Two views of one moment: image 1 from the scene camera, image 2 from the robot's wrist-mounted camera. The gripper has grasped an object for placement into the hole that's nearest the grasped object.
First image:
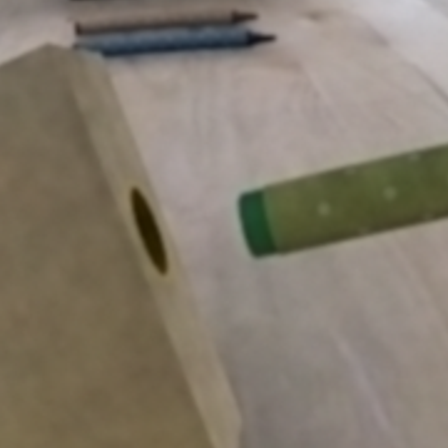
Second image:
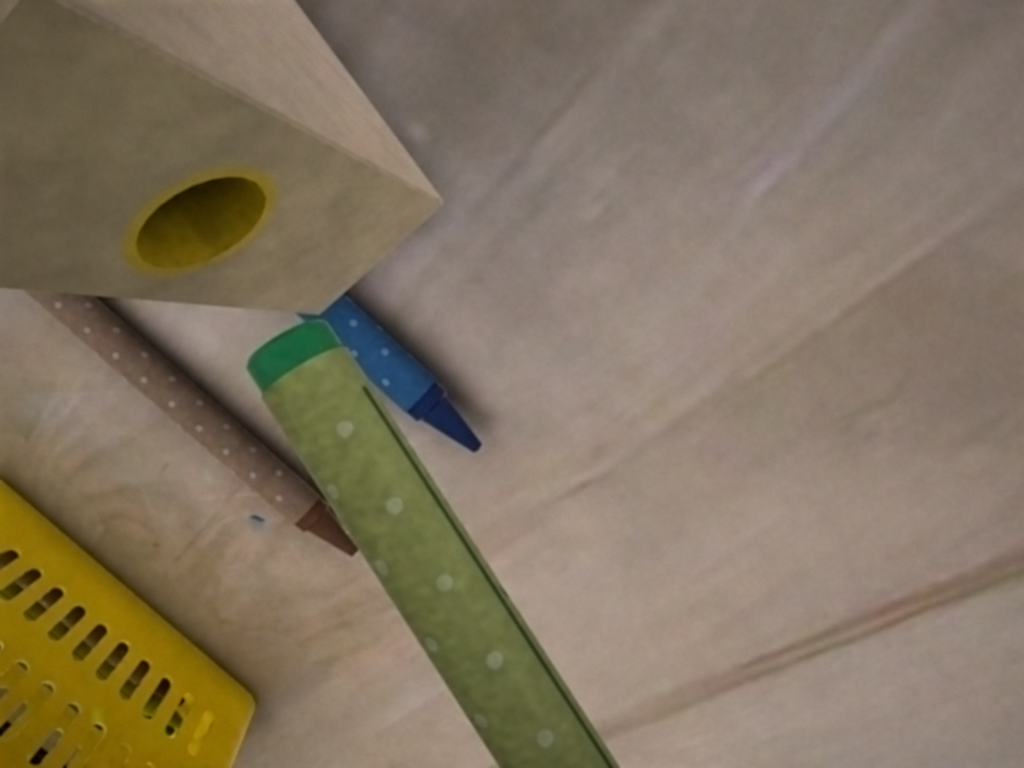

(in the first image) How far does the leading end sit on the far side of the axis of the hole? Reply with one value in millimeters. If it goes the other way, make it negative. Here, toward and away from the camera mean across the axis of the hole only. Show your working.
The first image: leading end at (246, 226), hole at (149, 231)
The second image: leading end at (285, 342), hole at (204, 224)
Let g be the gap along the axis, d the offset away from the first image's camera, and s the offset downward in the first image
s ≈ 3.2 mm
In the first image it looks 10.2 mm out along the axis: 0.98 g + 0.22 d = 10.2
In the second image it looks 0.0 mm across the axis (right is positive): 0.94 d + 0.34 s = 0.0
Solving: g = 10.7 mm, d = -1.2 mm
=> -1.2
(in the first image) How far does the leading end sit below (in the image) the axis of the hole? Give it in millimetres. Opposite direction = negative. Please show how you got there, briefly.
Leading end at (246, 226), hole at (149, 231)
Gap along the axis ≈ 10.7 mm
Pushed straight in, it lands at (157, 258)
Its miss has a component of 27.8 px down in the image
Scale that way ≈ 8.81 px/mm
Offset = 27.8 / 8.81 = 3.2 mm
=> +3.2
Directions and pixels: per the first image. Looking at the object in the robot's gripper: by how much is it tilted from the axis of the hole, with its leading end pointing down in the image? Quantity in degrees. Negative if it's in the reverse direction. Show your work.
Leading end at (246, 226)
10 mm back along its center line: (334, 206)
If it were straight, that would be at (332, 197)
The difference has a component of 8.7 px down in the image
At about 9.19 px/mm, that's 8.7 / 9.19 = 0.9 mm
Its tail end leans asin(0.9 / 10) = 5° that way, so its leading end points up in the image
=> -5
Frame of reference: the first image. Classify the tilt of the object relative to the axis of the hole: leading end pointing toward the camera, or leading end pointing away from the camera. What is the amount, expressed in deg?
3° away
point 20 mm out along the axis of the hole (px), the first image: (316, 172)
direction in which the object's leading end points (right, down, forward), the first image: [-0.95, 0.21, 0.24]
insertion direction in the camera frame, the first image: [-0.93, 0.31, 0.20]
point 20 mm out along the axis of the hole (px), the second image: (343, 427)
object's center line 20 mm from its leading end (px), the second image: (417, 547)
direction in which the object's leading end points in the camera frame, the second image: [-0.55, -0.84, 0.02]
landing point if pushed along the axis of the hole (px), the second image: (216, 242)
